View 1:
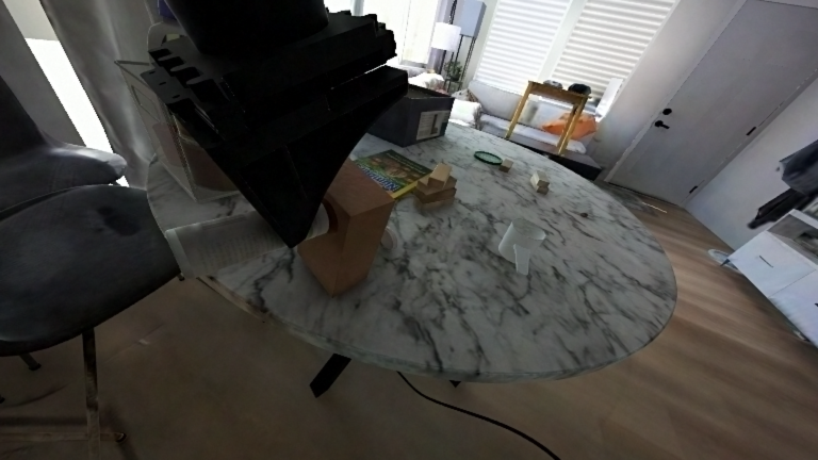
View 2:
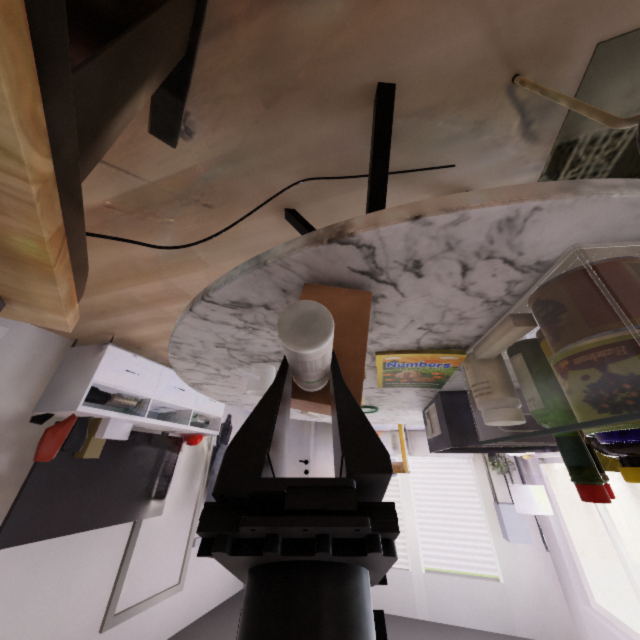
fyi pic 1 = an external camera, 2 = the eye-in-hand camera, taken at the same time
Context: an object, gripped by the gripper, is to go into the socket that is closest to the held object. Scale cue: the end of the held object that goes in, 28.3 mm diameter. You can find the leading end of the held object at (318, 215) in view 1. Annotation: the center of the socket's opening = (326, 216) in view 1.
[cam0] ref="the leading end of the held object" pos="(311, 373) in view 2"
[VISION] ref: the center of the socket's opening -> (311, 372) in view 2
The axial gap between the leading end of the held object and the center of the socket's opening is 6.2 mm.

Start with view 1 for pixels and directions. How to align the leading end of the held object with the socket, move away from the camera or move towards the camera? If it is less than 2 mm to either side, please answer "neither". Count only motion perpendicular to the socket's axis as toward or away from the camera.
neither
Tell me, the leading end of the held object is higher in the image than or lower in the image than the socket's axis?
higher
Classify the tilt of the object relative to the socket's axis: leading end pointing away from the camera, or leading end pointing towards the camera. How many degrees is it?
0 deg
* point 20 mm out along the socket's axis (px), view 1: (301, 224)
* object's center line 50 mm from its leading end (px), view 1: (243, 237)
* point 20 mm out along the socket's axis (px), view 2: (310, 363)
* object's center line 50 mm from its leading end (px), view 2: (308, 348)
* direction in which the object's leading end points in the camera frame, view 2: [0.01, 0.49, 0.87]
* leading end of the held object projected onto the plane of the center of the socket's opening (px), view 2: (312, 375)
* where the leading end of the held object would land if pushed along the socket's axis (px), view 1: (326, 213)
